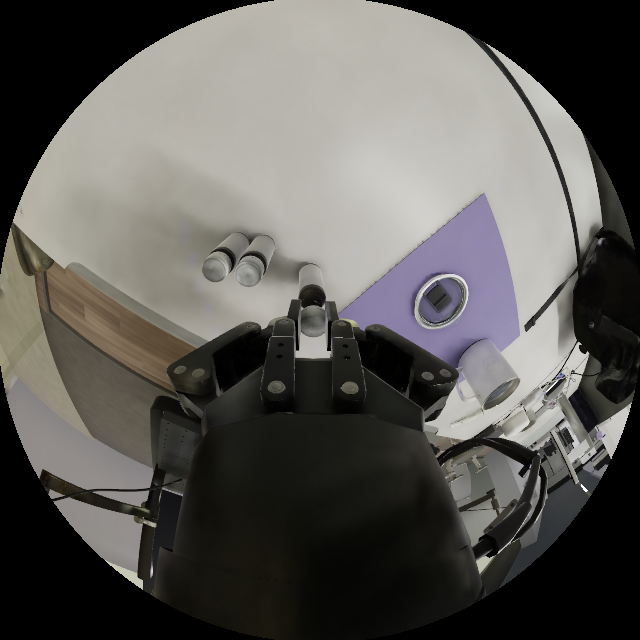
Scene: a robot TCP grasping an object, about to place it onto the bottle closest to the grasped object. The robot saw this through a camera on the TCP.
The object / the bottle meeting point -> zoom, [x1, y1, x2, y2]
[260, 260, 360, 360]
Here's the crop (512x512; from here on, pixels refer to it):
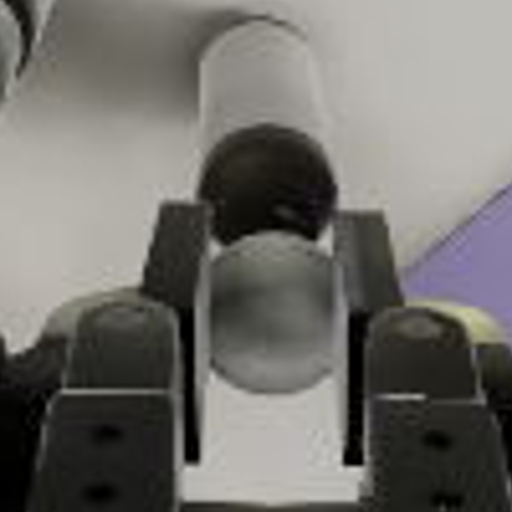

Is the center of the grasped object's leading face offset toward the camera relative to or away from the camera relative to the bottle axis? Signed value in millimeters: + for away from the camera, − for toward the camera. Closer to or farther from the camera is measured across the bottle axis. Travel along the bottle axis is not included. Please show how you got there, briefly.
Leading end at (273, 289), bottle at (269, 229)
Gap along the axis ≈ 14.3 mm
Pushed straight on, it lands at (270, 239)
Its miss has a component of 10.1 px away from the camera
Scale that way ≈ 5.22 px/mm
Offset = 10.1 / 5.22 = 1.9 mm
Final answer: 1.9
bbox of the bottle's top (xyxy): [220, 186, 318, 270]
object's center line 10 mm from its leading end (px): (273, 329)
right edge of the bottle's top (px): (319, 225)
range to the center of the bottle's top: 18.5 cm
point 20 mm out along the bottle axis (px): (275, 299)
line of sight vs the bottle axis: 31 degrees
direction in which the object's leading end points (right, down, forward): [-0.01, -0.61, 0.79]
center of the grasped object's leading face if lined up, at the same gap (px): (273, 278)
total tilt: 4 degrees
